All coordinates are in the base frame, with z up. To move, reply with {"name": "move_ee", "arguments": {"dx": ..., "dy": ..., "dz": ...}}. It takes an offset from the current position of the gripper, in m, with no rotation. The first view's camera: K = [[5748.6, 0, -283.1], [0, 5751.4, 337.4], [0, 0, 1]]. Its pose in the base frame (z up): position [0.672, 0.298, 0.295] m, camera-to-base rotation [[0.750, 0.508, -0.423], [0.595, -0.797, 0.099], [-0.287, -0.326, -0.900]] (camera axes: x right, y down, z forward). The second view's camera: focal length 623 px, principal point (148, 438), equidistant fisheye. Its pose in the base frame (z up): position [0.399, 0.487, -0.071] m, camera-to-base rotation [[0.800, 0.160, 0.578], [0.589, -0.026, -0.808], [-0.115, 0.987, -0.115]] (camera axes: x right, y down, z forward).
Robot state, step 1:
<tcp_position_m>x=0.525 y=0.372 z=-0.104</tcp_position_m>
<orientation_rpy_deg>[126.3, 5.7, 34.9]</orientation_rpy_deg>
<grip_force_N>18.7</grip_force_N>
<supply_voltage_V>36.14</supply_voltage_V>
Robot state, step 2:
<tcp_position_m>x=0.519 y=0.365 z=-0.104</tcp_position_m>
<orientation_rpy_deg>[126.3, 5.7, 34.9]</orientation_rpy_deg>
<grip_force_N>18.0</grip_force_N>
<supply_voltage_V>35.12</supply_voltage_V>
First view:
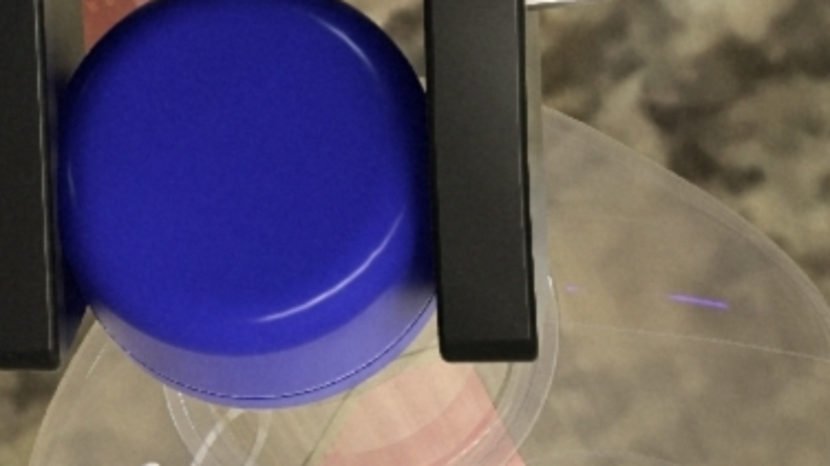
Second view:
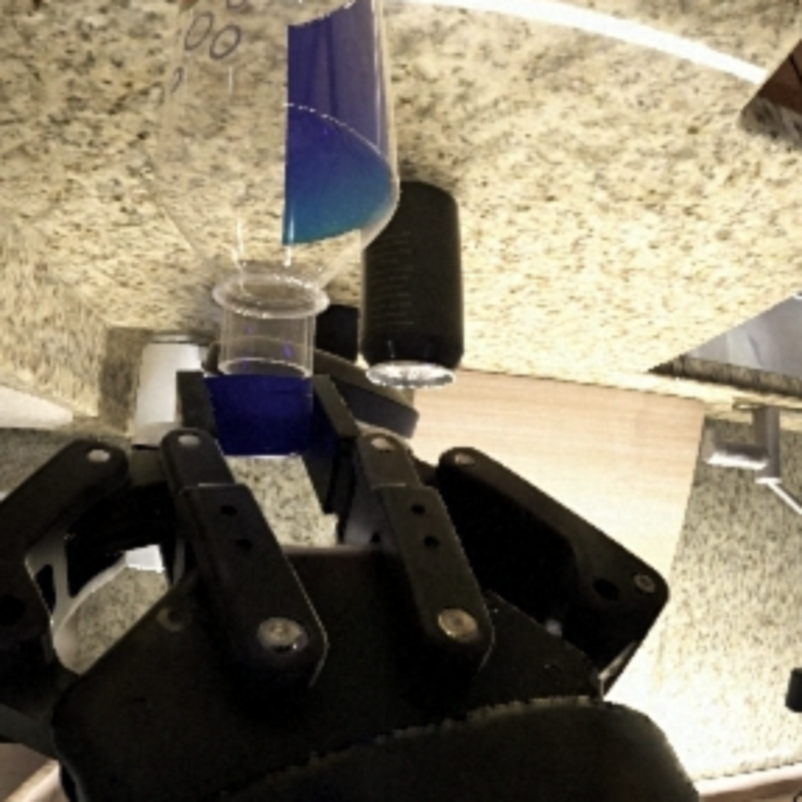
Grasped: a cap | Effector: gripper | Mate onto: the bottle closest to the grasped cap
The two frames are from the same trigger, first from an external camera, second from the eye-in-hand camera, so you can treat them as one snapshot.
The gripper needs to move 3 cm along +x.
{"name": "move_ee", "arguments": {"dx": 0.030, "dy": 0.000, "dz": 0.000}}

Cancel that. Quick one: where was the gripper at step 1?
x=0.525 y=0.372 z=-0.104
